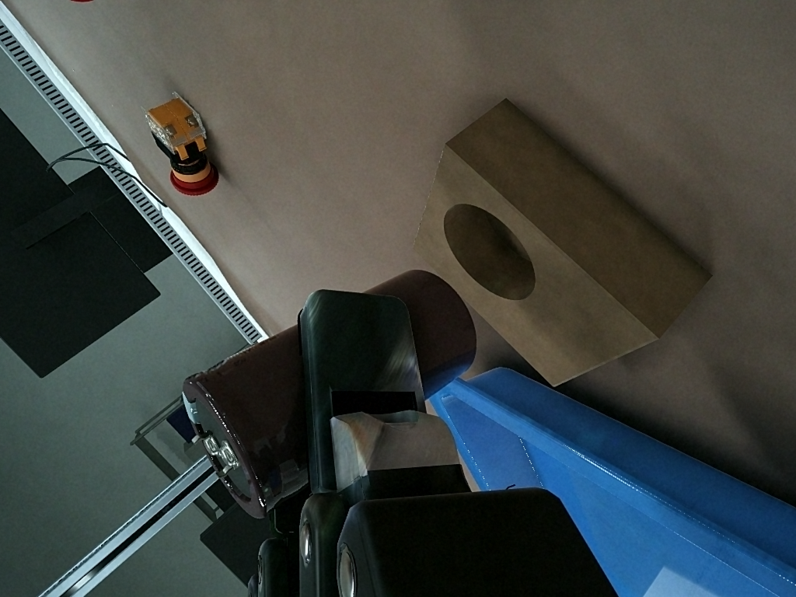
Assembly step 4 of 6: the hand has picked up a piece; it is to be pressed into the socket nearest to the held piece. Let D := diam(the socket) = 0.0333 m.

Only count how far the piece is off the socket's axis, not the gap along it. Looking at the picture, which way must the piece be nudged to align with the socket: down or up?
Up

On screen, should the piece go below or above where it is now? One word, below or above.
above

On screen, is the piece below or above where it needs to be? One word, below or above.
below

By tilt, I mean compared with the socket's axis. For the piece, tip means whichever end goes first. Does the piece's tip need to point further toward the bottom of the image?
No

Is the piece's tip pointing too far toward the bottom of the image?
Yes

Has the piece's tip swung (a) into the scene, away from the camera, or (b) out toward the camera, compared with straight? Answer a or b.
a

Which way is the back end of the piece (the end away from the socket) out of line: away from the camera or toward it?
Toward it

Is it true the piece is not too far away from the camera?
Yes
